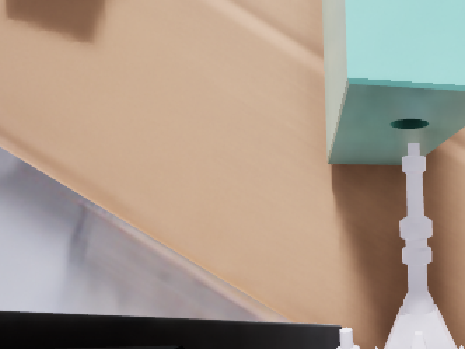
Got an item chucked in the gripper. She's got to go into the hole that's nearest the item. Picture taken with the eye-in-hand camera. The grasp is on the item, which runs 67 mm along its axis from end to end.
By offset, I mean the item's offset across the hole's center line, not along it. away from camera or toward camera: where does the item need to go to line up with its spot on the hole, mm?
toward camera, 5.7 mm
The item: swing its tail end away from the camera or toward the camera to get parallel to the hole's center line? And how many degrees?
11° toward
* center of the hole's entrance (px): (409, 124)
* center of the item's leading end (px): (413, 143)
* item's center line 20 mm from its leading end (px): (416, 248)
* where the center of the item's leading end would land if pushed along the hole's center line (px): (413, 132)
